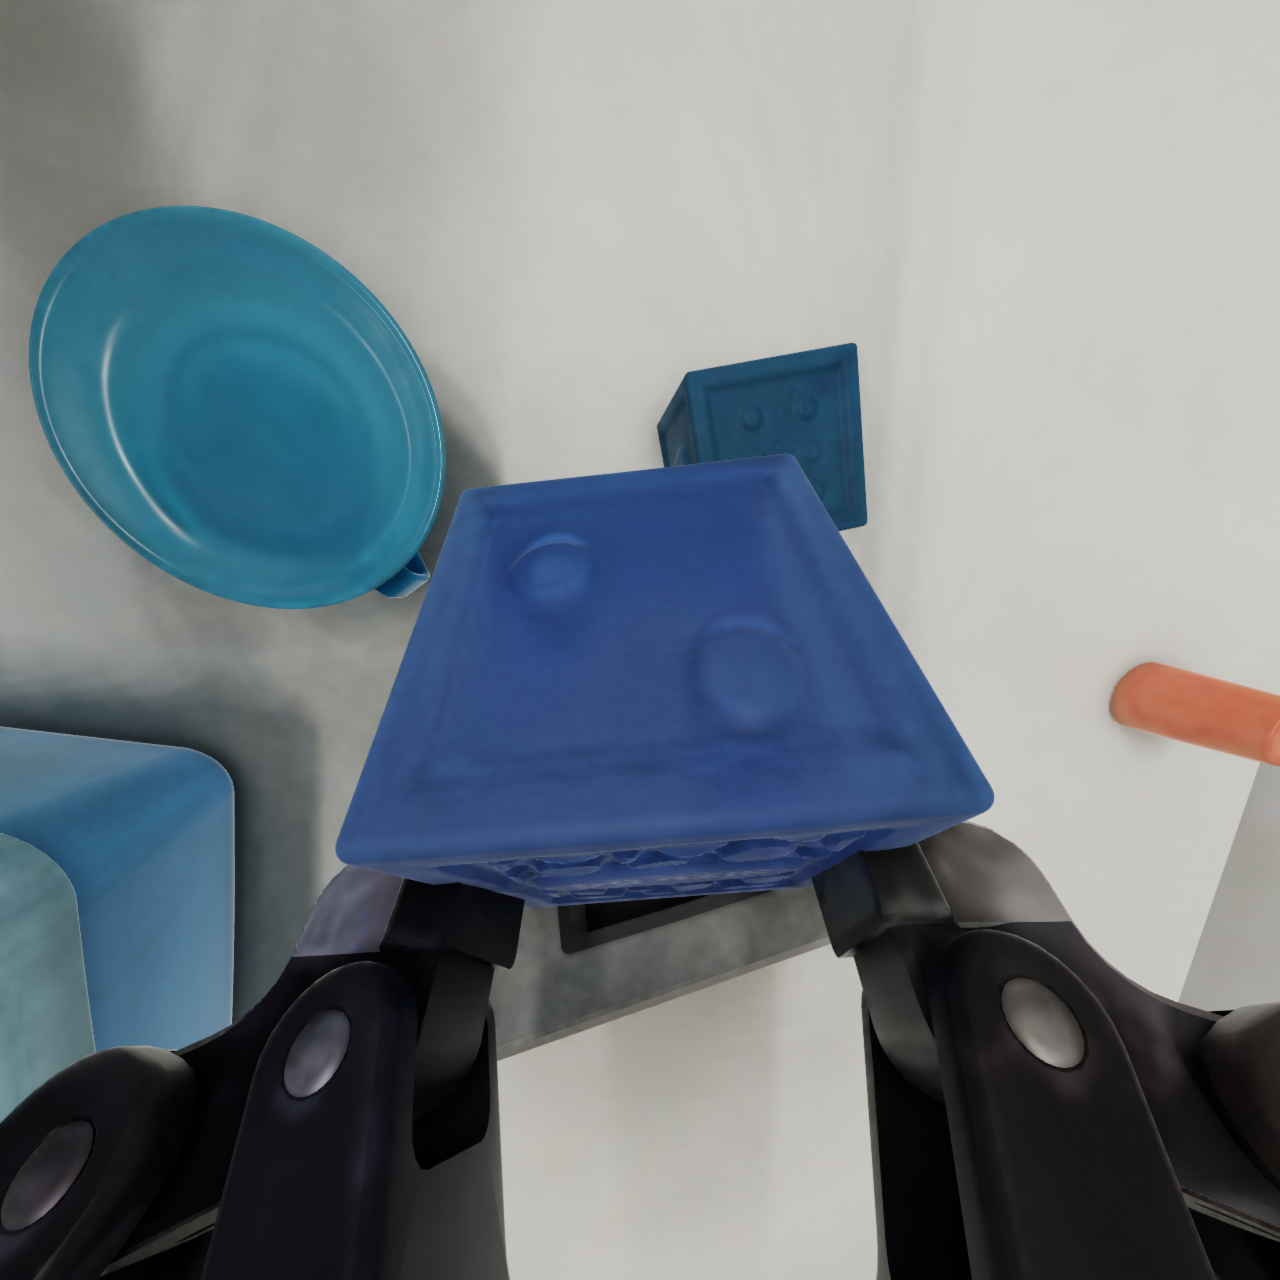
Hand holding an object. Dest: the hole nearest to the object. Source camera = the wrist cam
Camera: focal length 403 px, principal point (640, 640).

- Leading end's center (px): (658, 756)
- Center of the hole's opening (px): (654, 792)
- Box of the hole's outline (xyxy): [550, 691, 793, 940]
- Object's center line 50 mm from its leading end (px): (640, 605)
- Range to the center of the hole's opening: 12.2 cm
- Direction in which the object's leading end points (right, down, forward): [0.08, 0.61, 0.79]
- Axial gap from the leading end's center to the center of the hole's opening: 28.9 mm
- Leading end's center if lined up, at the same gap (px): (645, 740)
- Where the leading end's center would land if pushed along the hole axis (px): (666, 806)
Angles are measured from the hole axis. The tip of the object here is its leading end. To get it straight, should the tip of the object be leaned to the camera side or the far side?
Lean it 6° to the camera side.
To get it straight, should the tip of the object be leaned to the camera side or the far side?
Lean it 6° to the camera side.
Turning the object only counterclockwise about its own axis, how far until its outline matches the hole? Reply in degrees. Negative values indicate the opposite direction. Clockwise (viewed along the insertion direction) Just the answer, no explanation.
11
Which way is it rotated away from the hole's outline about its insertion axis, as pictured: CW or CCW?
CW
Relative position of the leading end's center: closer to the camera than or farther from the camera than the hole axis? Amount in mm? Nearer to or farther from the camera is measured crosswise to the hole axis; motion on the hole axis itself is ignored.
Closer, 4.5 mm
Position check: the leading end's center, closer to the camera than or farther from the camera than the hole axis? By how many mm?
Closer, 4.5 mm
